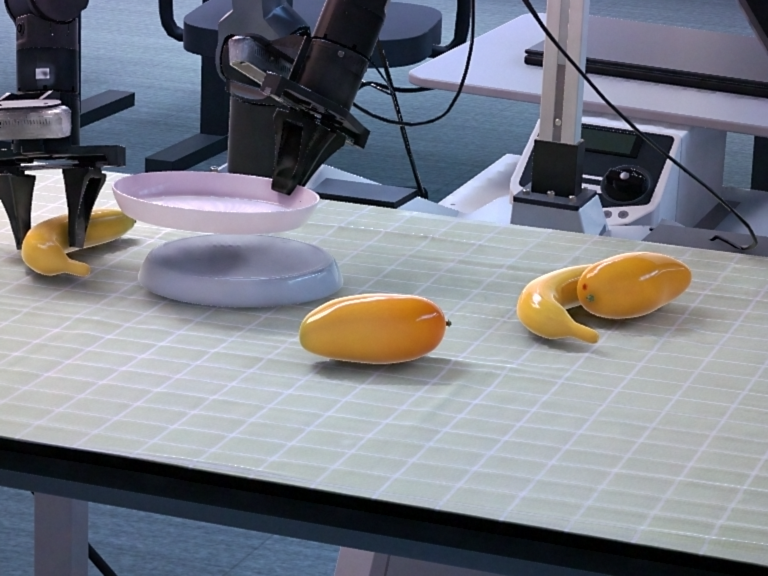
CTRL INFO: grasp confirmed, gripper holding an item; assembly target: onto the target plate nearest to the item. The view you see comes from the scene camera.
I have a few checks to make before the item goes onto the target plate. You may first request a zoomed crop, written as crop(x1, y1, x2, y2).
crop(0, 70, 390, 460)
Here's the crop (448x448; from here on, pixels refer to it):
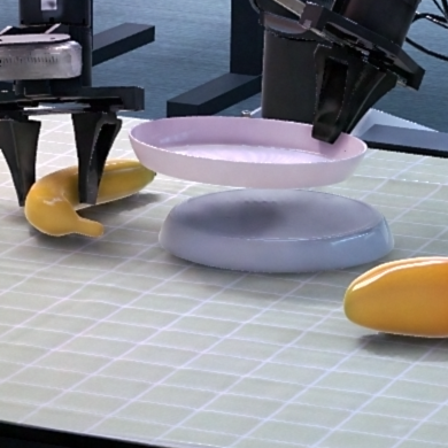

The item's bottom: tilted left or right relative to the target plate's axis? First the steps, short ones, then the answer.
Bottom at [246, 167]
20 mm back along its center line: [248, 142]
If it were straight, that would be at [246, 142]
The difference has a component of 1.2 px right
At about 1.3 px/mm, that's 1.2 / 1.3 = 0.9 mm
Its upper end leans asin(0.9 / 20) = 3° that way, so its bottom points left
Answer: left

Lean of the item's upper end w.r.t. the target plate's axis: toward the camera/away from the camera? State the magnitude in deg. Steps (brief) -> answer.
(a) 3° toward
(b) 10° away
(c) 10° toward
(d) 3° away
If it were straight, the item would be seen about 76° from end-on
It's seen about 79° from end-on
Its upper end leans 79 - 76 = 3° away from the camera, so its bottom points toward the camera
Answer: d

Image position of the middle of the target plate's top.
[277, 212]

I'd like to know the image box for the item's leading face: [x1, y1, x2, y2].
[138, 146, 352, 190]

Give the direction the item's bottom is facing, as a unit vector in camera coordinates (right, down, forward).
[-0.08, 0.97, 0.22]

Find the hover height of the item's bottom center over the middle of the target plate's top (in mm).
40.3

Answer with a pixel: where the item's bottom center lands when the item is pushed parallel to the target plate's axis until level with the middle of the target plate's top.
[245, 217]
